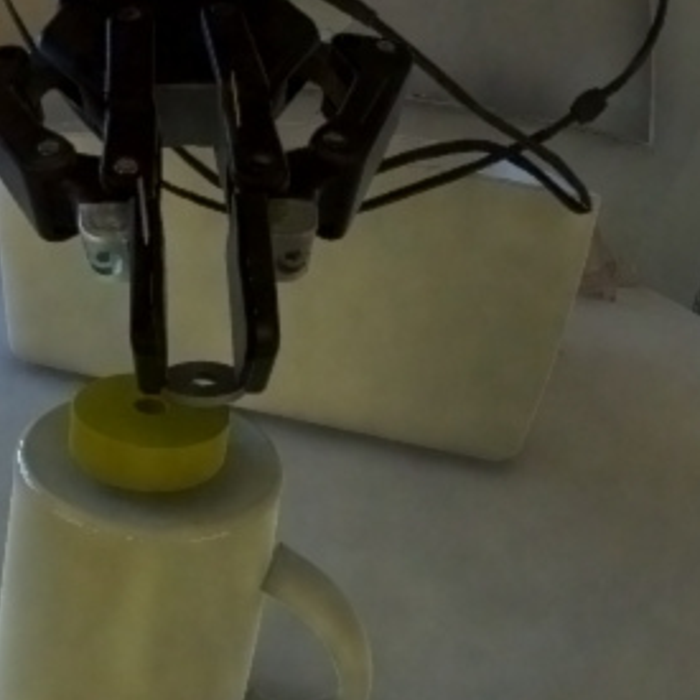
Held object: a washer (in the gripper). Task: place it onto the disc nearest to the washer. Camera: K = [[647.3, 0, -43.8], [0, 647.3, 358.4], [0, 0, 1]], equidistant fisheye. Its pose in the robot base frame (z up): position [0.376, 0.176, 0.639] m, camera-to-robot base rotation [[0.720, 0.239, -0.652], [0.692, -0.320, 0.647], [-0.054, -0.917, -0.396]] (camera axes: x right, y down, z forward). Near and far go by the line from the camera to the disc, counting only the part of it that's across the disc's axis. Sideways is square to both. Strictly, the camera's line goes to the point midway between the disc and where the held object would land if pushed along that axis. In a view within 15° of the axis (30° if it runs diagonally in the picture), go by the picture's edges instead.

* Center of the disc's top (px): [151, 405]
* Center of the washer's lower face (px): [202, 386]
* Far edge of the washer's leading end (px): [202, 369]
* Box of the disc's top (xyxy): [70, 371, 230, 448]
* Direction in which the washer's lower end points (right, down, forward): [0.12, 0.93, 0.35]
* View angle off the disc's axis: 63°
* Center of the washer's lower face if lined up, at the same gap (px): [154, 371]
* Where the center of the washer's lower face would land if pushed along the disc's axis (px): [197, 422]
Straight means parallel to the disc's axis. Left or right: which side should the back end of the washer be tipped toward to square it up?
Right
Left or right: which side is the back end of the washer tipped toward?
Left
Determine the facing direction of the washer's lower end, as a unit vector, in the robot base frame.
[0.09, 0.01, -1.00]
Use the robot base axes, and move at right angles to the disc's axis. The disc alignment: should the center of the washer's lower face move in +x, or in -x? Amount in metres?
-x, 0.0119 m
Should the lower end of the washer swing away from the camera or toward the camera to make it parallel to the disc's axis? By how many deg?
Away, 1°
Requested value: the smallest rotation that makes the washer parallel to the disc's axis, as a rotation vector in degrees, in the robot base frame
[-1, 5, 0]
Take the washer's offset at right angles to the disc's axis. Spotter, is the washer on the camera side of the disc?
Yes
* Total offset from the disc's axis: 0.0119 m
